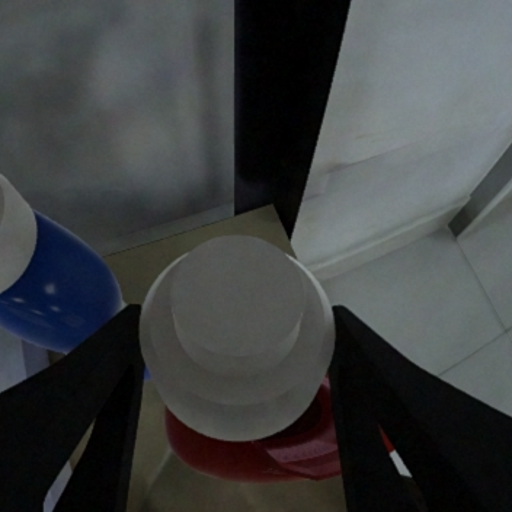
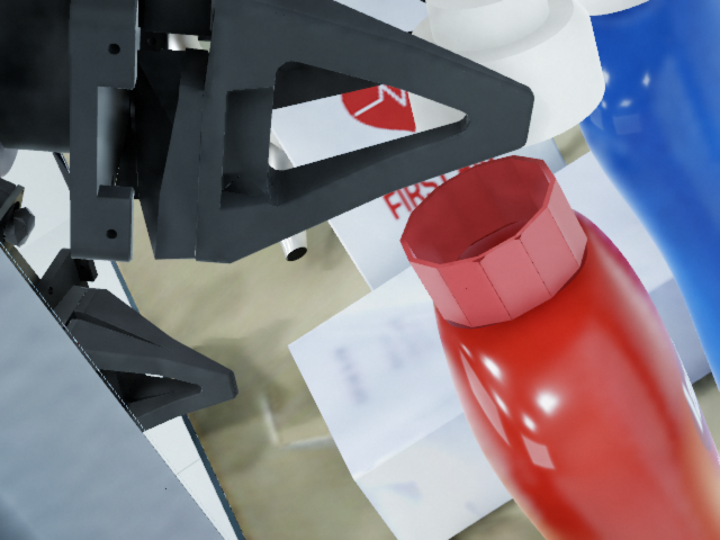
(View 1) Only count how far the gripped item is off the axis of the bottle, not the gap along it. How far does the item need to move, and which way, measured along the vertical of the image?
15.6 mm toward the bottom
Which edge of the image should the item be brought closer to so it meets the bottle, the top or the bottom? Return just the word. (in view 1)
bottom
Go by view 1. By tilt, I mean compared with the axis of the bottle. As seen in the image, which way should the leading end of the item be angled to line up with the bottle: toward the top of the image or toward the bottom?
top
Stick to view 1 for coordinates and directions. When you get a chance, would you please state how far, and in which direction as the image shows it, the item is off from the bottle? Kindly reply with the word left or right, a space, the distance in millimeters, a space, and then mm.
left 22.9 mm
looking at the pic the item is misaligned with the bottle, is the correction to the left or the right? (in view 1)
to the right
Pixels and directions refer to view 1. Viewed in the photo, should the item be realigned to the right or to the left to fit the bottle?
Right
